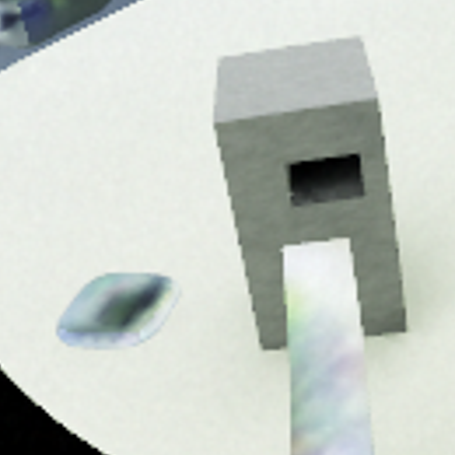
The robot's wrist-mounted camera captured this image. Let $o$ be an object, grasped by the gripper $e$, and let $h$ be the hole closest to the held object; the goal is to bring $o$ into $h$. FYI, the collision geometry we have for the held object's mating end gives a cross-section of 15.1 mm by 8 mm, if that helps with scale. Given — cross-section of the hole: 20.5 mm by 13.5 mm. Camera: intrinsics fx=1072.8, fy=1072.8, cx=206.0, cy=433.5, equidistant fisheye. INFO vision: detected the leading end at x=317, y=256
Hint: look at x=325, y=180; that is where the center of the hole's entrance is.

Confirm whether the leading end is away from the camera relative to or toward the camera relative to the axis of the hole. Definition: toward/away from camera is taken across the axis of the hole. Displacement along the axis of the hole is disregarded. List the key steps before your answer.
Leading end at x=317, y=256, hole at x=325, y=180
Gap along the axis ≈ 51.4 mm
Pushed straight in, it lands at x=308, y=163
Its miss has a component of 18.9 px toward the camera
Scale that way ≈ 3.31 px/mm
Offset = 18.9 / 3.31 = 5.7 mm
Answer: Toward
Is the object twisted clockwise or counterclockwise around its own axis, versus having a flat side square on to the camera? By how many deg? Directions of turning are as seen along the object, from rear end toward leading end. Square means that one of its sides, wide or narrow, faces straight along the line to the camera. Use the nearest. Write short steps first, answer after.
Across its leading end, its midline runs from x=285, y=260 to x=350, y=252
Square to the camera, that would run from x=285, y=259 to x=350, y=253
So it's rolled about 2° counterclockwise
Answer: 2° counterclockwise
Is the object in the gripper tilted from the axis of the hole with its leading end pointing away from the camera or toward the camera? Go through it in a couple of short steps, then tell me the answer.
Leading end at x=317, y=256
50 mm back along its center line: x=332, y=405
If it were straight, that would be at x=329, y=386
The difference has a component of 20.0 px away from the camera
At about 4.15 px/mm, that's 20.0 / 4.15 = 4.8 mm
Its rear end leans asin(4.8 / 50) = 6° that way, so its leading end points toward the camera
Answer: Toward
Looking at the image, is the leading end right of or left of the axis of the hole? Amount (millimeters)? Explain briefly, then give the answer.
Leading end at x=317, y=256, hole at x=325, y=180
Gap along the axis ≈ 51.4 mm
Pushed straight in, it lands at x=308, y=163
Its miss has a component of 15.2 px left
Scale that way ≈ 3.68 px/mm
Offset = 15.2 / 3.68 = 4.1 mm
Answer: 4.1 mm left
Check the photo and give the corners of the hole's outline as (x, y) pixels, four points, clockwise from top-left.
x=284, y=163, x=359, y=152, x=365, y=196, x=292, y=207
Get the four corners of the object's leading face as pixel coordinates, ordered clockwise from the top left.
x=282, y=246, x=348, y=238, x=351, y=266, x=287, y=274
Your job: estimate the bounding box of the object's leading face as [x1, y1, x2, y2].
[282, 238, 351, 274]
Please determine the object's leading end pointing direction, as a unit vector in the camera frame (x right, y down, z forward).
[0.02, -0.70, 0.71]
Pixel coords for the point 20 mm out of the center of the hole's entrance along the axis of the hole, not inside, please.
x=329, y=213
